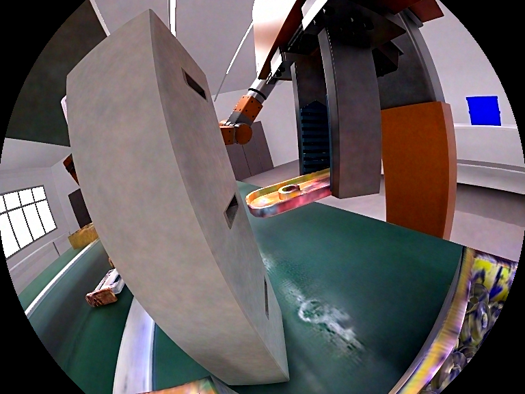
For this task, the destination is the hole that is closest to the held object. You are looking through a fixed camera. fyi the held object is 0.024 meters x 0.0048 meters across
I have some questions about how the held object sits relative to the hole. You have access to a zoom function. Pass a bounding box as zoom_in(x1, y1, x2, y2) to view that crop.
zoom_in(190, 130, 360, 300)
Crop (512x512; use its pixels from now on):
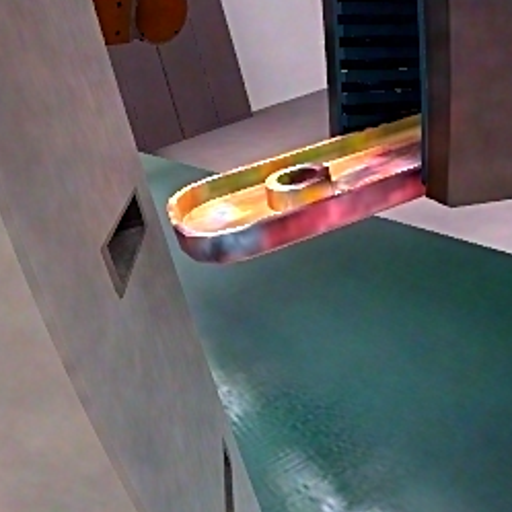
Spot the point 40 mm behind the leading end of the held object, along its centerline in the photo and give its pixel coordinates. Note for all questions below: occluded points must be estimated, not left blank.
[411, 153]
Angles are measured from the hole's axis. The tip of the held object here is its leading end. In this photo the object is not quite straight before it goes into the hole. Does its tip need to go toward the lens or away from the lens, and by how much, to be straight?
Away from the lens, 10°
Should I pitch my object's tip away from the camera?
Yes.
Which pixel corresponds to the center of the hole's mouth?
[129, 234]
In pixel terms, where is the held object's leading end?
[174, 232]
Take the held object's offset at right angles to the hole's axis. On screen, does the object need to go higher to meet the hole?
Yes
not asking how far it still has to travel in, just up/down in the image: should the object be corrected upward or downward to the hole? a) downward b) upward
b
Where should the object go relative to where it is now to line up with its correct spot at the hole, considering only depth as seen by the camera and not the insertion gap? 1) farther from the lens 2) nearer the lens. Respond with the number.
2
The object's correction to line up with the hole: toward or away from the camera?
Toward
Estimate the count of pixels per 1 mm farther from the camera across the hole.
1.6
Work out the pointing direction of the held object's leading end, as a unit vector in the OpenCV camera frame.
[-0.94, 0.31, -0.11]
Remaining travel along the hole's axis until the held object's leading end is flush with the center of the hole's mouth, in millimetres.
5 mm
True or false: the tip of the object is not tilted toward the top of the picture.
True
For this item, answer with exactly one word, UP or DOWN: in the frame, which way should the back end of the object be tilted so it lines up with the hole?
DOWN
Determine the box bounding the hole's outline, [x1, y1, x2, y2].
[106, 193, 145, 288]
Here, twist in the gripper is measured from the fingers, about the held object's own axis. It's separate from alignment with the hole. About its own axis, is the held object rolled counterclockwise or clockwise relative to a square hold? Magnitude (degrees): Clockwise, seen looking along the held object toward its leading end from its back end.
Counterclockwise, 5°
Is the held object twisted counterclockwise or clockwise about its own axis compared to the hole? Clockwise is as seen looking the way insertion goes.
Counterclockwise
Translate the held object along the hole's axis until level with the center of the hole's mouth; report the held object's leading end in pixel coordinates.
[140, 241]
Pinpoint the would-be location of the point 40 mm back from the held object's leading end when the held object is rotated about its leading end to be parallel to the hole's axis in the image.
[430, 160]
